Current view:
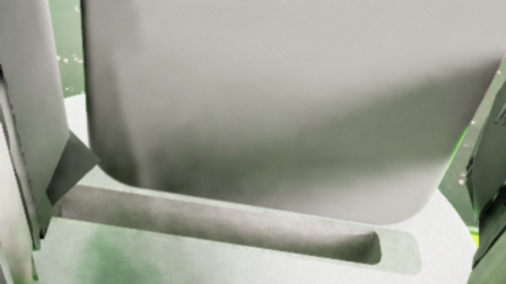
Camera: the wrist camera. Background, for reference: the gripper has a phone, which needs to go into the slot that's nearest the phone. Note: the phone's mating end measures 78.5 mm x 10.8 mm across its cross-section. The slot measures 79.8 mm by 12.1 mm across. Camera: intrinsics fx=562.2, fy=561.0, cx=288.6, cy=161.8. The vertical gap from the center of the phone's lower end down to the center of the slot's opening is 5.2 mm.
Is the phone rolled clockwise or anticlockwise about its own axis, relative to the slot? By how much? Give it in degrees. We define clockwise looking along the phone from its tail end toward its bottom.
anticlockwise, 1°
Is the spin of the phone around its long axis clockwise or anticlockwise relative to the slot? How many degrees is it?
anticlockwise, 1°
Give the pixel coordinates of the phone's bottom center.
(258,196)
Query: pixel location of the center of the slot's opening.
(217,223)
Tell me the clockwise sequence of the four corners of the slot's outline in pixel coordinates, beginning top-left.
(55,180), (378,231), (383,266), (35,214)
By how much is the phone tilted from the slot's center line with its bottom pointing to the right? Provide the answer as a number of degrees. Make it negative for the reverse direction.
-1
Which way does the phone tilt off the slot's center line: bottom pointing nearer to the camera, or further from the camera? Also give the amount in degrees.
further, 5°
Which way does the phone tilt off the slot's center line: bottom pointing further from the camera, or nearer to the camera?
further
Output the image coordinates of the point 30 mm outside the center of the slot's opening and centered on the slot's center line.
(233,117)
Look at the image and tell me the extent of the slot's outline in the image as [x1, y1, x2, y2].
[35, 180, 383, 266]
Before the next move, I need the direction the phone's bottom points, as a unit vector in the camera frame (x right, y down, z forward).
[-0.19, 0.73, 0.65]
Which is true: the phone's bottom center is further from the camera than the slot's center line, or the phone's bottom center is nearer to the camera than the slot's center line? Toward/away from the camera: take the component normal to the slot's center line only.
further
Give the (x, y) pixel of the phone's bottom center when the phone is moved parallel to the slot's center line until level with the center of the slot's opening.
(255,212)
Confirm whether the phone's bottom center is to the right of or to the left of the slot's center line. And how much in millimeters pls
right, 8.6 mm
